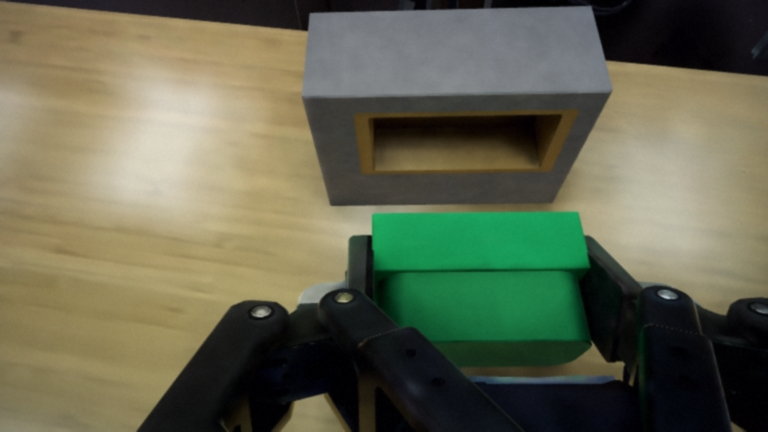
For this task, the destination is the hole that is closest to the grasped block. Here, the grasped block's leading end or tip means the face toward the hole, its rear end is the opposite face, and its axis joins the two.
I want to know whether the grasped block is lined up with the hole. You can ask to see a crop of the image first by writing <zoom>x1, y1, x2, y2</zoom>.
<zoom>240, 32, 640, 432</zoom>
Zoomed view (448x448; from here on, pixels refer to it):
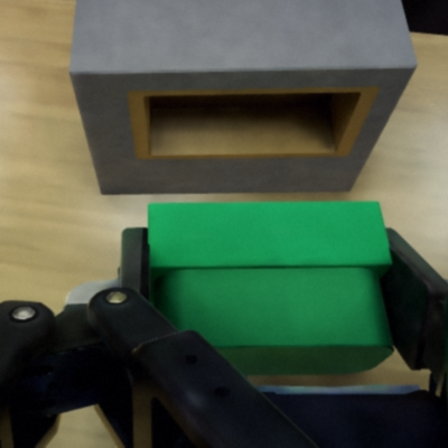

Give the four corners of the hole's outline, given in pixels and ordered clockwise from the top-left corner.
(143, 96), (362, 92), (335, 152), (149, 155)

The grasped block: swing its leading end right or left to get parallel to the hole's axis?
right

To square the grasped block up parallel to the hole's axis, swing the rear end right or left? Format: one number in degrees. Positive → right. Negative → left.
-2

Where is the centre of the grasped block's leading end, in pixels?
(255, 228)

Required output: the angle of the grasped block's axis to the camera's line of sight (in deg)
63 deg

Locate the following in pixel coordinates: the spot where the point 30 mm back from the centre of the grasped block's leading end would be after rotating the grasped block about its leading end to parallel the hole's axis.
(263, 329)

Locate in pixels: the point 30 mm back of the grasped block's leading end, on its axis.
(266, 328)

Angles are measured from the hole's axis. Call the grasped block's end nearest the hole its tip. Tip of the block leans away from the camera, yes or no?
Yes

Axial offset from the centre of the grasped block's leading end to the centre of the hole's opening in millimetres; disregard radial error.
36.4 mm

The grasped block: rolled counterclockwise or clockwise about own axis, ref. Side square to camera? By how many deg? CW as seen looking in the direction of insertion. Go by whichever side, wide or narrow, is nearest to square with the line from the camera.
clockwise, 12 deg

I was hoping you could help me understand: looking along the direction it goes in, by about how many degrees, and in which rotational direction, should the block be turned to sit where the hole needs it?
3° counterclockwise

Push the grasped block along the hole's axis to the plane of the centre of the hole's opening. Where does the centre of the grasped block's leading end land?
(247, 126)

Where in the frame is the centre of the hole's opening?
(246, 126)

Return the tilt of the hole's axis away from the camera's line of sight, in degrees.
55 deg

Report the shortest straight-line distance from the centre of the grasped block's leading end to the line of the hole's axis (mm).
0.3 mm
